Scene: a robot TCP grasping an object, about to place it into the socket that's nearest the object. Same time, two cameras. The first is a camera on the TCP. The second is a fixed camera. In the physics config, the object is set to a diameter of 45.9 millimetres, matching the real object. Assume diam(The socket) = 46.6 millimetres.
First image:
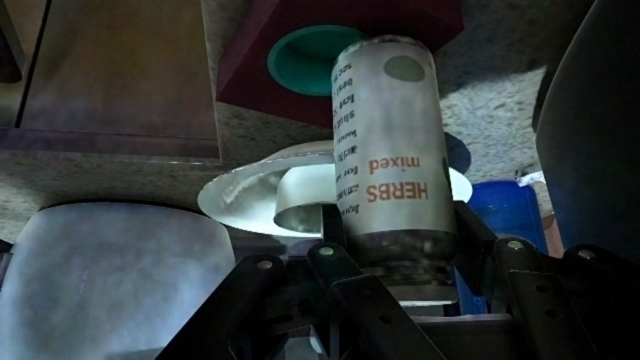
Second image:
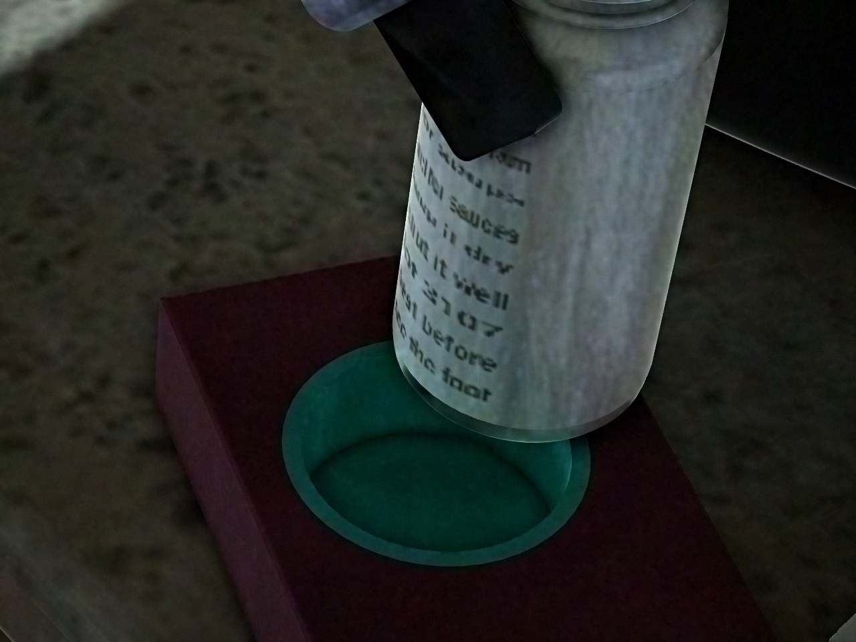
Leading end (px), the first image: (381, 64)
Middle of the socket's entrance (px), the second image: (436, 448)
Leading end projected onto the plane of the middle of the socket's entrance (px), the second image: (517, 364)
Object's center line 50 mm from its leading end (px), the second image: (556, 146)
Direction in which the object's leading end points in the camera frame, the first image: [-0.02, -0.94, 0.34]
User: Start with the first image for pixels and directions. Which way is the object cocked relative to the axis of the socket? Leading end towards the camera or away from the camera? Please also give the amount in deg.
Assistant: Towards, 1°
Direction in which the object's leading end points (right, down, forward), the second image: [-0.10, 0.70, 0.71]
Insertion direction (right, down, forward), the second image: [-0.10, 0.71, 0.70]
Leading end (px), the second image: (519, 356)
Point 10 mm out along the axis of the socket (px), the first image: (325, 83)
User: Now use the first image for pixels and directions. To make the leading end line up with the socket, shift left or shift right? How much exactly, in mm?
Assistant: Left, 25.8 mm
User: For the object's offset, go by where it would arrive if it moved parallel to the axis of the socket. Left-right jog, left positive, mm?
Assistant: 25.8 mm
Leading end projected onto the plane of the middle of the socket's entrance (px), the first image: (380, 60)
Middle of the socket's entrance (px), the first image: (324, 65)
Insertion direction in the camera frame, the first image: [-0.03, -0.94, 0.35]
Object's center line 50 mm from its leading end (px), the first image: (390, 165)
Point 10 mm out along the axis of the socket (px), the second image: (442, 408)
